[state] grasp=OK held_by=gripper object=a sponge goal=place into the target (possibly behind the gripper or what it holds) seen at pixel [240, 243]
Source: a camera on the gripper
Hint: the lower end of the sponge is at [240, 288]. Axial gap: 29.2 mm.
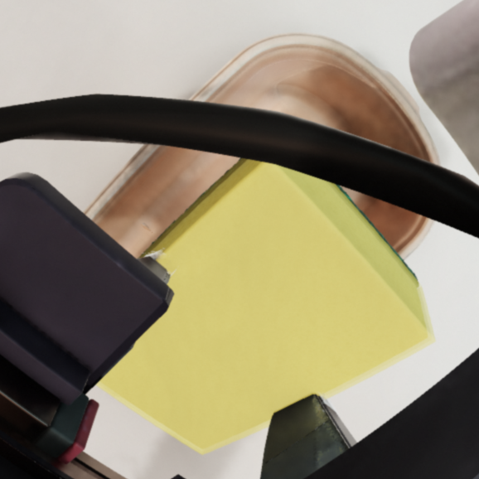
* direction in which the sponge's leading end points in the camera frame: [0.14, -0.59, 0.79]
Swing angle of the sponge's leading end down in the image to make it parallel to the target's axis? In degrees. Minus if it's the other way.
19
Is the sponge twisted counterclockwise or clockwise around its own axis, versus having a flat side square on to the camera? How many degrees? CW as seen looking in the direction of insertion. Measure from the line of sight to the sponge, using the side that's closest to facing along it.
32° clockwise
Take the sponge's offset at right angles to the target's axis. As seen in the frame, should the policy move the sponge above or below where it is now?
Above
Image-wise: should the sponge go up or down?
Up
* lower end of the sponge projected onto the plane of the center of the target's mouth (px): [239, 267]
